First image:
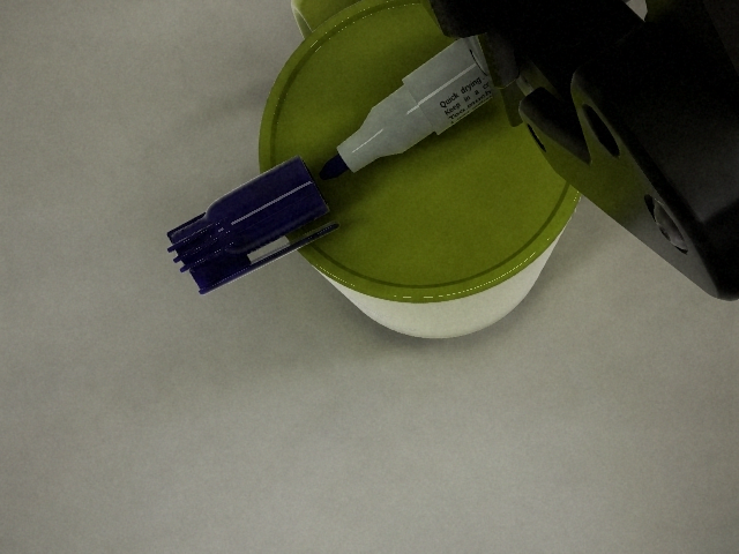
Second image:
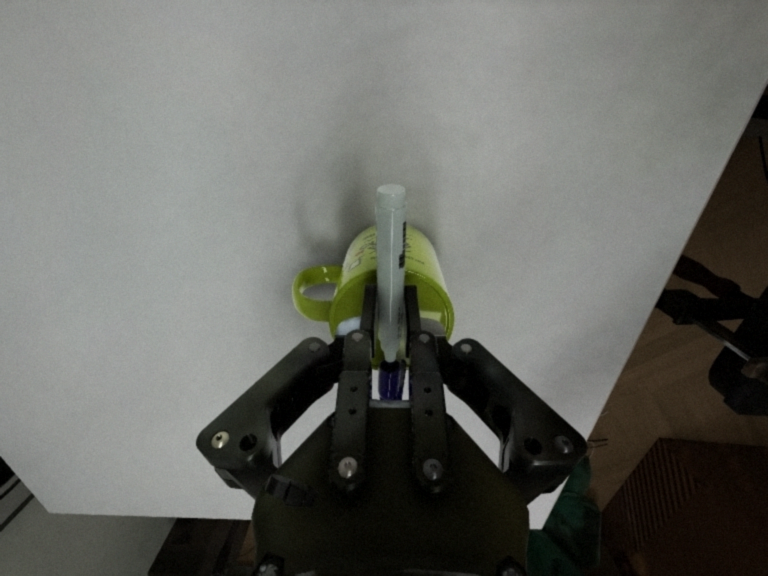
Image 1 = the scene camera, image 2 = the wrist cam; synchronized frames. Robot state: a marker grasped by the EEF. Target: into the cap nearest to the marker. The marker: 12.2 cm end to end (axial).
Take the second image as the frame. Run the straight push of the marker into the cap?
No. Tilt the marker's tail end 3° right and 10° away from the camera, pivoting on its leading end. Then slide it straight in.
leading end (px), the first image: [319, 177]
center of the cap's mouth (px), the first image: [314, 182]
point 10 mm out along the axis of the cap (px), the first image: [351, 162]
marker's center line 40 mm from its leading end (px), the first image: [462, 77]
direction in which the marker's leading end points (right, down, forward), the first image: [-0.82, 0.54, 0.19]
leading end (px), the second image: [390, 365]
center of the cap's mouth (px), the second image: [389, 365]
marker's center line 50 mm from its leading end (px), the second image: [390, 310]
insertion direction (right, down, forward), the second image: [-0.05, 0.89, 0.46]
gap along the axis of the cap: 1.7 mm
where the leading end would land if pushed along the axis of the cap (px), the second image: [390, 367]
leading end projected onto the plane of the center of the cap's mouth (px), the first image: [313, 181]

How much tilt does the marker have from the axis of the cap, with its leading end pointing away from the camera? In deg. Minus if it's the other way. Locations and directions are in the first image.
8

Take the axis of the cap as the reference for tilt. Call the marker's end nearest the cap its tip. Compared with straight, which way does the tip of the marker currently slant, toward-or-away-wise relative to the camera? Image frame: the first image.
Away from the camera
